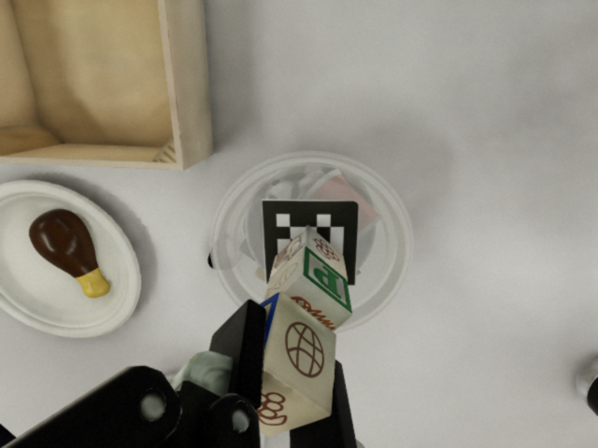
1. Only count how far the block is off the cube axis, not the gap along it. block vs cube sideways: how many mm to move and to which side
9 mm, right

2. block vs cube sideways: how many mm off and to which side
9 mm, left

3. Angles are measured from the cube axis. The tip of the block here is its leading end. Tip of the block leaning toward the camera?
Yes

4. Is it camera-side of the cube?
Yes.

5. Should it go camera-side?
No.

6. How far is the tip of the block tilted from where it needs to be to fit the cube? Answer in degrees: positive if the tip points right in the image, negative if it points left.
+4°

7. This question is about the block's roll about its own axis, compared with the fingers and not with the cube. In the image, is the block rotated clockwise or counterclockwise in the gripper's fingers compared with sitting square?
clockwise

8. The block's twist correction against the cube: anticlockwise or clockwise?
The twist correction is anticlockwise.
